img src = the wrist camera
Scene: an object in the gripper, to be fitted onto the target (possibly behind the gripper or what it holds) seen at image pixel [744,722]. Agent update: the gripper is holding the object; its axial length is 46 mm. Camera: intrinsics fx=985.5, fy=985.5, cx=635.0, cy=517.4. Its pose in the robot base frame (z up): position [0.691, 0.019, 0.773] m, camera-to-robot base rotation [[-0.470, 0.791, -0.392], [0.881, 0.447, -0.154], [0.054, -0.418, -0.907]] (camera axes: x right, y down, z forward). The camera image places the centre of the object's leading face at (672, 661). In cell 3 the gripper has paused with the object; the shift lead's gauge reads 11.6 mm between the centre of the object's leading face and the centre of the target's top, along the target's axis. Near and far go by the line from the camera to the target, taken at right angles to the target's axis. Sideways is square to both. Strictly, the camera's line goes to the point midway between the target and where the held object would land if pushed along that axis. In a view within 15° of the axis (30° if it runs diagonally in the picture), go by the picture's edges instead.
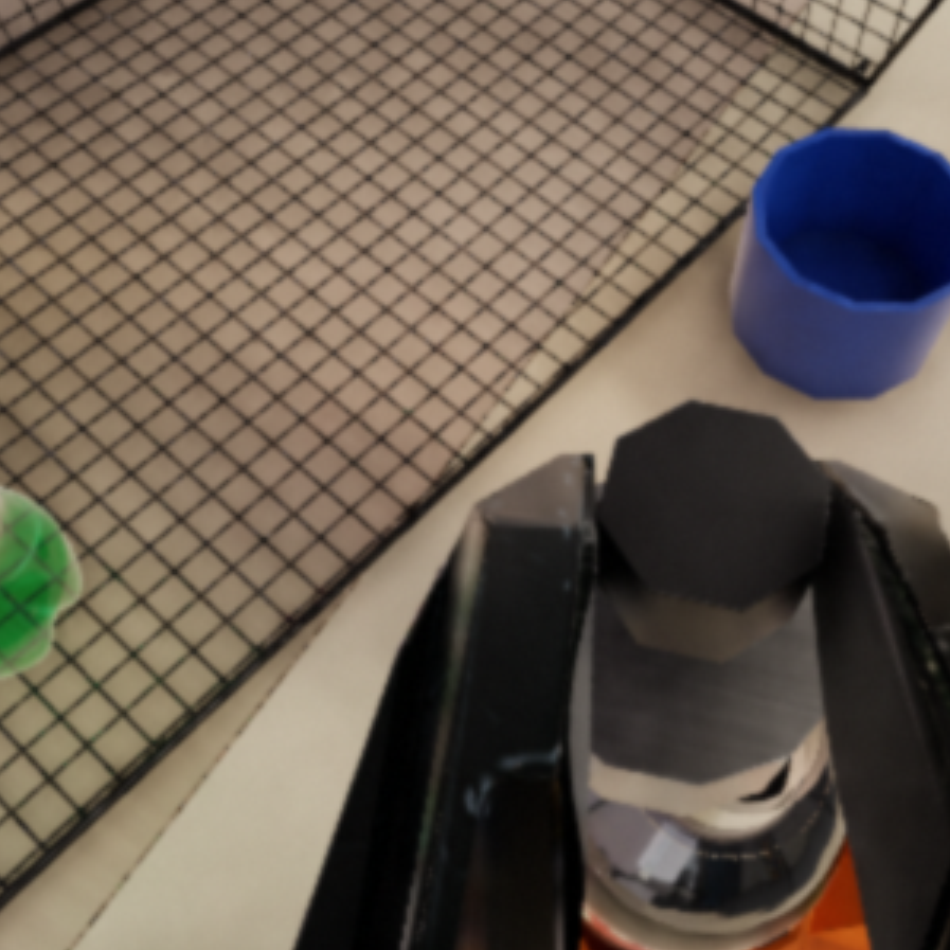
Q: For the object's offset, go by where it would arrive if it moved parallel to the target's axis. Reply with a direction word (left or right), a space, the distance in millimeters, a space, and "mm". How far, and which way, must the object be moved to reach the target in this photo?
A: right 12.1 mm

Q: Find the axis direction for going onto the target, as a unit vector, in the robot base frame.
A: [0.00, 0.00, -1.00]

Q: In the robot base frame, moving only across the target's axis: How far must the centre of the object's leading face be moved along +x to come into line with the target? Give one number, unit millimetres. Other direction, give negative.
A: -0.6

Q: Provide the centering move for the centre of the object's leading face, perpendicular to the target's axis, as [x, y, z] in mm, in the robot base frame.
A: [-0.6, 12.0, 0.0]

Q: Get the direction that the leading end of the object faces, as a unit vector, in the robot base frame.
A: [0.02, 0.02, -1.00]

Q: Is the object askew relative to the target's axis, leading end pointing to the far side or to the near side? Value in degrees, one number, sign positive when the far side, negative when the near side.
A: -1.4

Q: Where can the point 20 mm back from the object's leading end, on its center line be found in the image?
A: (687, 606)

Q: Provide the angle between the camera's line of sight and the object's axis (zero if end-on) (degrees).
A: 18.8 degrees

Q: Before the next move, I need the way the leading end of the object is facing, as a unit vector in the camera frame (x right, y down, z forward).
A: [-0.05, 0.44, 0.89]

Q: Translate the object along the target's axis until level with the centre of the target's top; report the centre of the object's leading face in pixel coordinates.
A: (665, 685)
